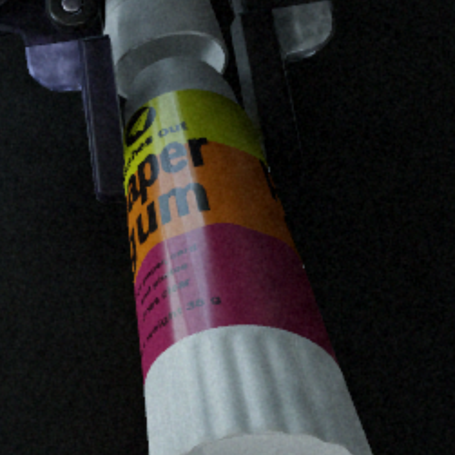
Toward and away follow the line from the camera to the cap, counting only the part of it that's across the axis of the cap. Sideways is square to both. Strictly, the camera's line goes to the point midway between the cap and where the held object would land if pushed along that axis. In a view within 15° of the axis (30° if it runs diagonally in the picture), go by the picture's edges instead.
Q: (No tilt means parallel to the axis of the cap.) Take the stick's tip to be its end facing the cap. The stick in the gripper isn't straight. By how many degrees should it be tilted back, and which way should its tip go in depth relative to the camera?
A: 22.9°, tip toward the camera
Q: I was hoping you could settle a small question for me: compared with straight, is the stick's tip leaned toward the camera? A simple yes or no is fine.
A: No
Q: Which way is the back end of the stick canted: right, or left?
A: It's canted left.
